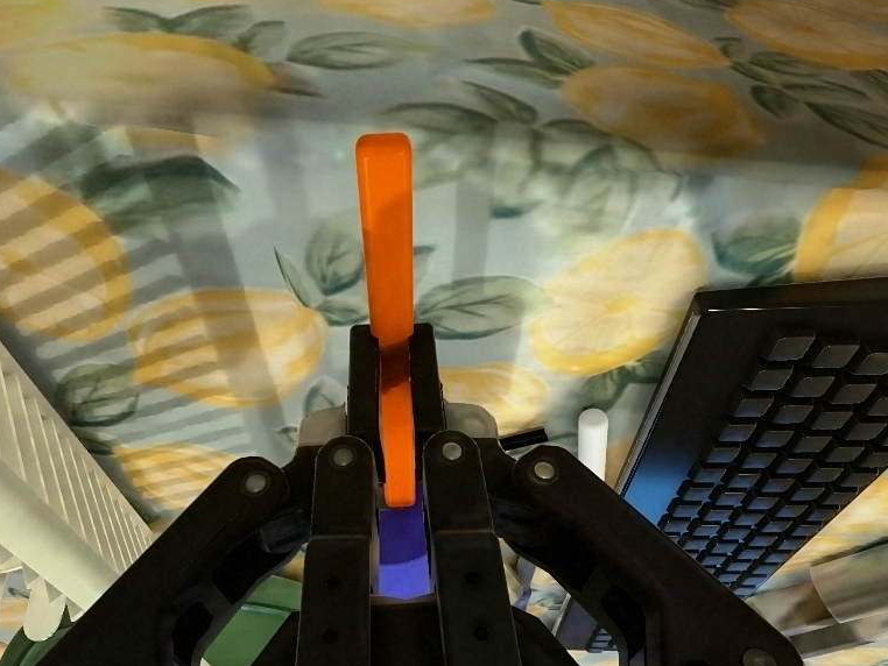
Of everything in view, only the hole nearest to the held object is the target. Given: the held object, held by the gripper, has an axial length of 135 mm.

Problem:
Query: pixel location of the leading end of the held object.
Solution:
[400, 501]
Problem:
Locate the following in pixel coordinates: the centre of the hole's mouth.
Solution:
[387, 498]
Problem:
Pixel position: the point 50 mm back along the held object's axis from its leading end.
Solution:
[396, 416]
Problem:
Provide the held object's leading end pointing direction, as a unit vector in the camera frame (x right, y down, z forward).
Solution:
[0.05, 0.61, 0.79]
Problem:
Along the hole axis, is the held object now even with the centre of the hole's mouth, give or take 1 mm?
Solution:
Yes
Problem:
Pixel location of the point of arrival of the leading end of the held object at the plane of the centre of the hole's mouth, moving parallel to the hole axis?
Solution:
[400, 501]
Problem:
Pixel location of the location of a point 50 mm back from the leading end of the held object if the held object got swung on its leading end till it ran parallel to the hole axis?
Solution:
[396, 417]
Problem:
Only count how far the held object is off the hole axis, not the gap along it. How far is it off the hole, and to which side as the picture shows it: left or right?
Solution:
5 mm to the right
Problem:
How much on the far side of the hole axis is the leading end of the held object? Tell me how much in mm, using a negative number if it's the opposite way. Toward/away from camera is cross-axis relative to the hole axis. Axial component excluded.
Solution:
-2
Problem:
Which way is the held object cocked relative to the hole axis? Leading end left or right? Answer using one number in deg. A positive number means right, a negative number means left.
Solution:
0.0
